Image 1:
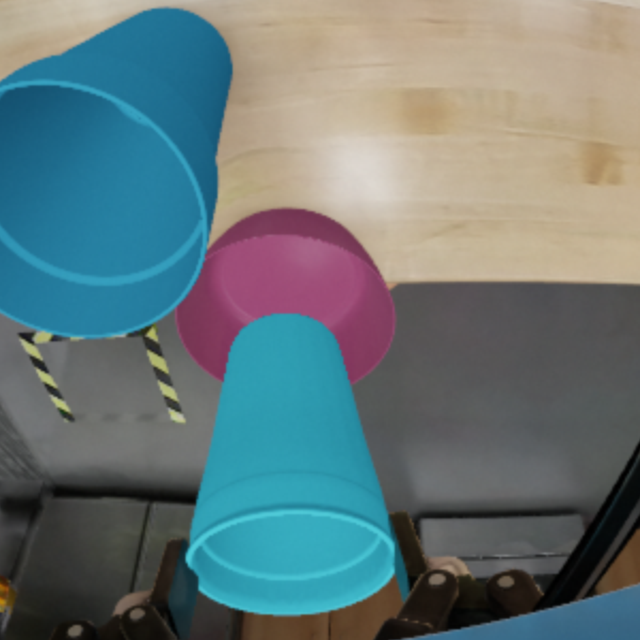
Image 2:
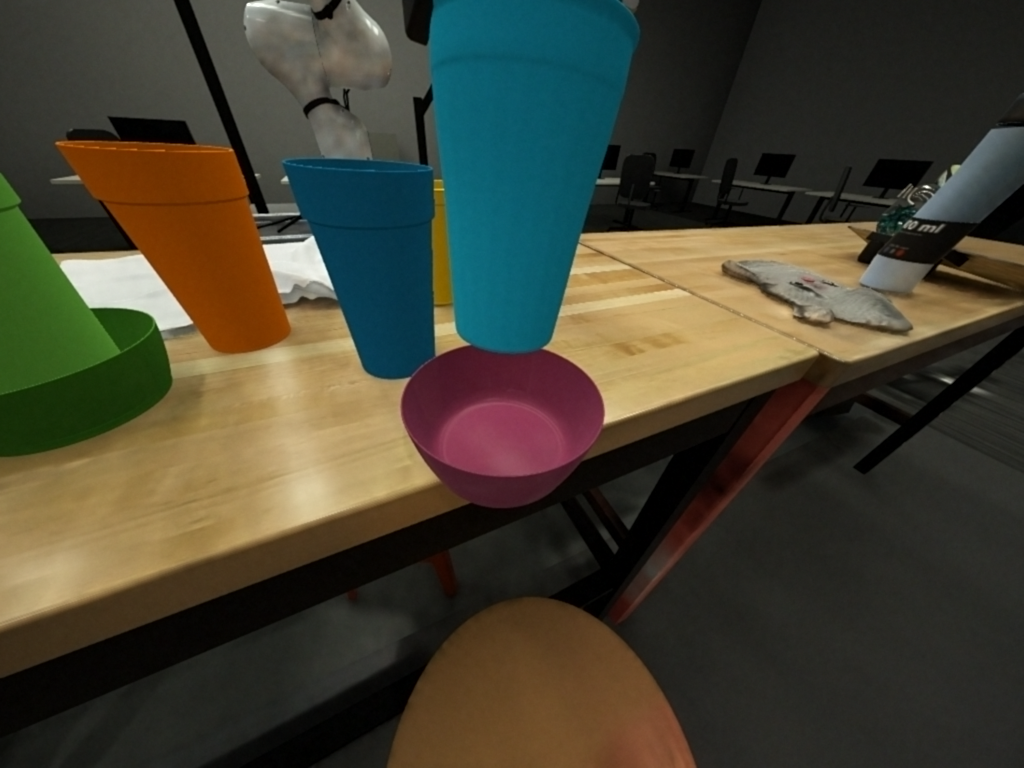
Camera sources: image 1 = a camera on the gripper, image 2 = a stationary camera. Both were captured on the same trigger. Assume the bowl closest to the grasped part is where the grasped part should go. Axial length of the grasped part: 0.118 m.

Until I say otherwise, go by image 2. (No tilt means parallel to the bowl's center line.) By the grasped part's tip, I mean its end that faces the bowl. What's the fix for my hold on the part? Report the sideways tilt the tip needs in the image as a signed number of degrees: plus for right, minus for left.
2°
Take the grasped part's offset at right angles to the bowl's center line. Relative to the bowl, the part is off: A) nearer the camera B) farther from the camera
B
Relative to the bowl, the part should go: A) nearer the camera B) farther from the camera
A
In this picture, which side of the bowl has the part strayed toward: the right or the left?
It has strayed toward the left.
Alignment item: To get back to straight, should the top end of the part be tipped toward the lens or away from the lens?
The top end should be tipped 6° toward the lens.
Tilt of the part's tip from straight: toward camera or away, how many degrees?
Toward, 6°
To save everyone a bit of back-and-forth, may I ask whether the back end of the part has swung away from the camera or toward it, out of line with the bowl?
Away
